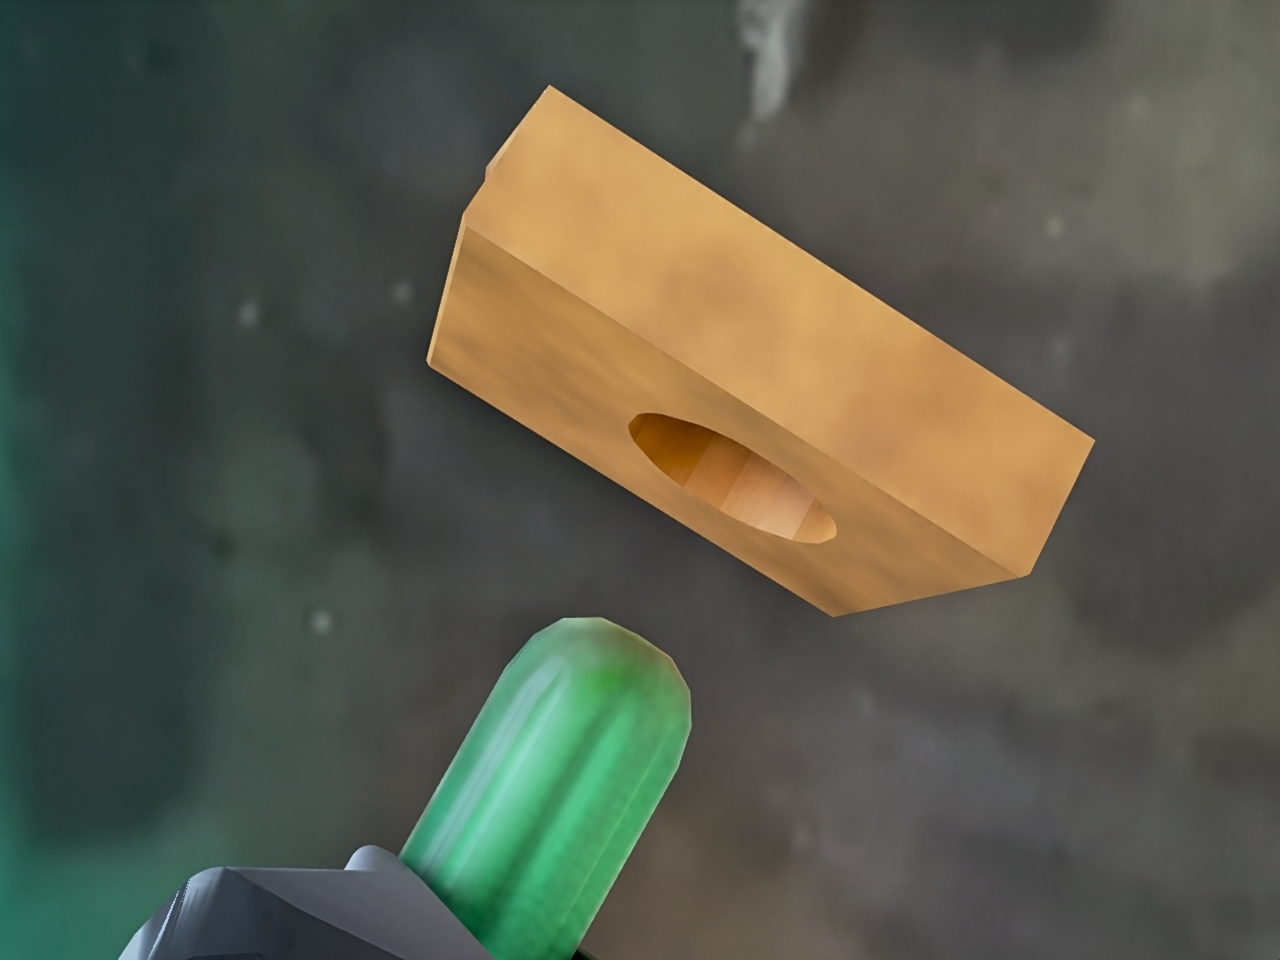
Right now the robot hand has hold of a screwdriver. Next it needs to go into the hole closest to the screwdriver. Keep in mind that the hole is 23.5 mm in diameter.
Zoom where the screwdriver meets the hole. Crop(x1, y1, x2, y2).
crop(360, 210, 1110, 960)
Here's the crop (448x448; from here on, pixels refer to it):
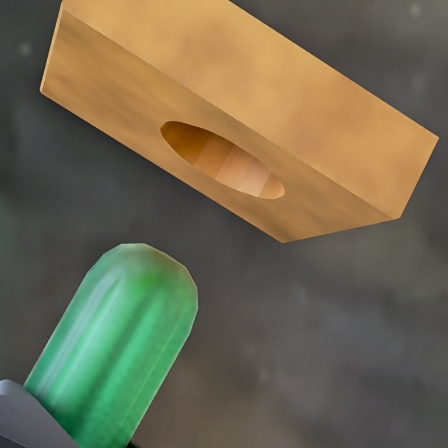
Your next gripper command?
Tilt the screwdriver's tail end 12.7° closer to the camera, pivoting on its leading end. Then guide it straight in.
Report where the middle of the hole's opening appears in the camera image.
[221, 161]
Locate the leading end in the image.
[165, 253]
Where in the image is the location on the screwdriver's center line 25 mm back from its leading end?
[90, 387]
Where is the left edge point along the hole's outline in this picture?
[160, 127]
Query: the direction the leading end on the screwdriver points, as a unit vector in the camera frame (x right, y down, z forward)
[0.49, -0.87, 0.04]
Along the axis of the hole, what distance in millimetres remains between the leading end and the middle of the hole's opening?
18.4 mm
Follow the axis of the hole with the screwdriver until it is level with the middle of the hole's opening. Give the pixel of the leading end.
[218, 160]
